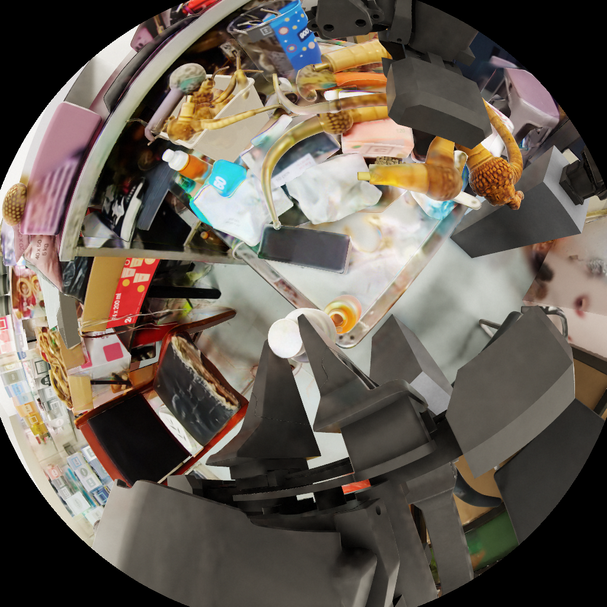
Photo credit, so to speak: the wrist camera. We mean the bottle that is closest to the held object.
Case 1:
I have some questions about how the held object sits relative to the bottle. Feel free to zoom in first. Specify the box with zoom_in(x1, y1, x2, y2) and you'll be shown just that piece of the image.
zoom_in(290, 280, 390, 380)
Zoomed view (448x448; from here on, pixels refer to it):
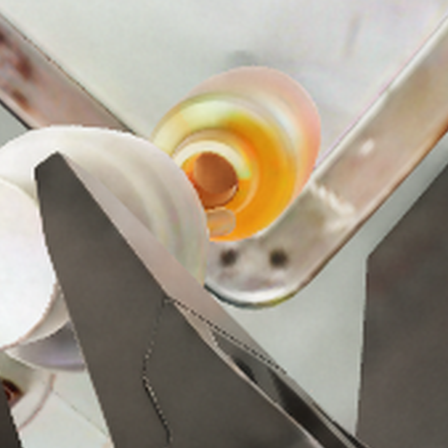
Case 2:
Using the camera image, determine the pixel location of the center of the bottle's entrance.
(207, 180)
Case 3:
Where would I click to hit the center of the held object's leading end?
(223, 221)
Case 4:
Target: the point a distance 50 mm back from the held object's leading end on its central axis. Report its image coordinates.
(161, 230)
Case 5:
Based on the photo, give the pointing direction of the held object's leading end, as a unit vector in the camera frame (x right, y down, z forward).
[0.40, 0.07, 0.91]
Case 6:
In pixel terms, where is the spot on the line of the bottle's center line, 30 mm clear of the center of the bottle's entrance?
(184, 203)
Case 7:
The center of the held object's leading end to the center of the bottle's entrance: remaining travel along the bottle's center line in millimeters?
Unclear from nearly end-on: probably 0 to 20 mm. A look from the side would settle it.
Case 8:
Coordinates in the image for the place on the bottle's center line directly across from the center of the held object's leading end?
(204, 183)
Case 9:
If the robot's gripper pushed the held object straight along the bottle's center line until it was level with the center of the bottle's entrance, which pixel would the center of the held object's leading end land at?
(226, 217)
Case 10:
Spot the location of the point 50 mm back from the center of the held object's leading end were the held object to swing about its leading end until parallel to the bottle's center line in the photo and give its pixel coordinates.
(185, 274)
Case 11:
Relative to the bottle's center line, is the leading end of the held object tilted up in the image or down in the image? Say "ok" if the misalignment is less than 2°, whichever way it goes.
down
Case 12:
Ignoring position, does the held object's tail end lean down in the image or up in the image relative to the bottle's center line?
up
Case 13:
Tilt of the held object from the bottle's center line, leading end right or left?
right
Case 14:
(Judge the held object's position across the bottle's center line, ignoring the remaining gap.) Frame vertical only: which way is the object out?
Toward the bottom
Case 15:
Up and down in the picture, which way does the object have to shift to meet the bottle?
Up
